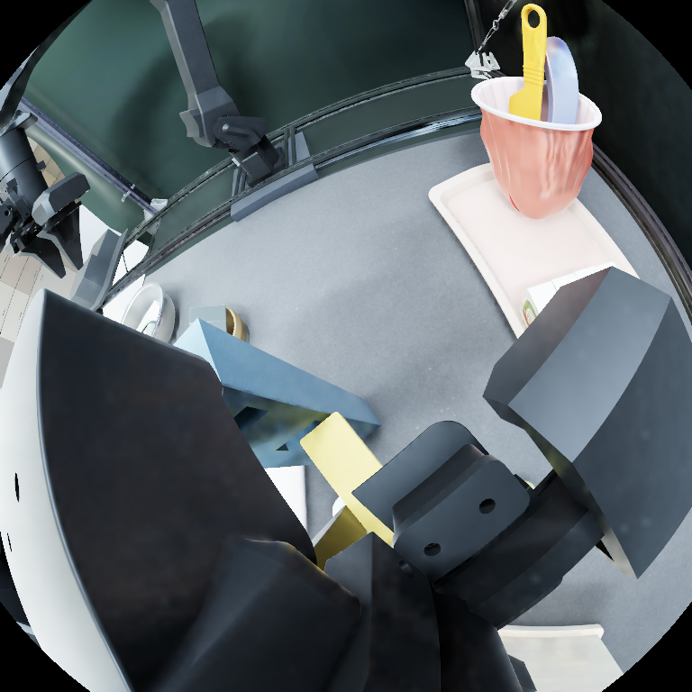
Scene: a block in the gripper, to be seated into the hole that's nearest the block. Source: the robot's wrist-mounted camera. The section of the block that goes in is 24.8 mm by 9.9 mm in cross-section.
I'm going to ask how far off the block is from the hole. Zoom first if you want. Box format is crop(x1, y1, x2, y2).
crop(240, 360, 400, 520)
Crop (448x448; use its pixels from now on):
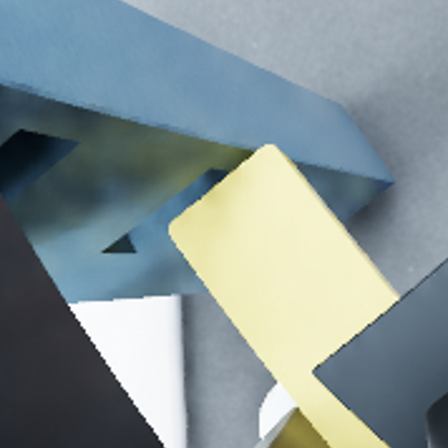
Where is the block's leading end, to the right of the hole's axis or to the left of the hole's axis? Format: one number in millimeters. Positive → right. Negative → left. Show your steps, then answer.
Leading end at [224, 187], hole at [171, 213]
Gap along the axis ≈ 1.5 mm
Pushed straight in, it lands at [220, 180]
Its miss has a component of 59.0 px right
Scale that way ≈ 5.4 px/mm
Offset = 59.0 / 5.4 = 10.9 mm
=> 10.9
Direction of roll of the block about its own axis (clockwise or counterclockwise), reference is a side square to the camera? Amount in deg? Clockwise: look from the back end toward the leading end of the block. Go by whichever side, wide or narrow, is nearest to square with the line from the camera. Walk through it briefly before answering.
Across its leading end, its midline runs from [173, 227] to [276, 145]
Square to the camera, that would run from [170, 226] to [278, 147]
So it's rolled about 8° counterclockwise
=> 8° counterclockwise
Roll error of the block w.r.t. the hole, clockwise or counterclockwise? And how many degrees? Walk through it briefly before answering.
Across its leading end, its midline runs from [173, 227] to [276, 145]
Matched to the hole, that would run from [178, 228] to [272, 143]
So it's rolled about 11° clockwise
=> 11° clockwise
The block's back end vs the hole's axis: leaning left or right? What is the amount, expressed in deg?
5° right
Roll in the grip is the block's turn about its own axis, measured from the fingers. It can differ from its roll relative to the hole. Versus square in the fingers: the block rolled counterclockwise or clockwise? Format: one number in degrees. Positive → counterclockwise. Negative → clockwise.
-9
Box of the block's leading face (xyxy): [163, 140, 282, 230]
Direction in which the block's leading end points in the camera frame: [-0.60, -0.68, 0.42]
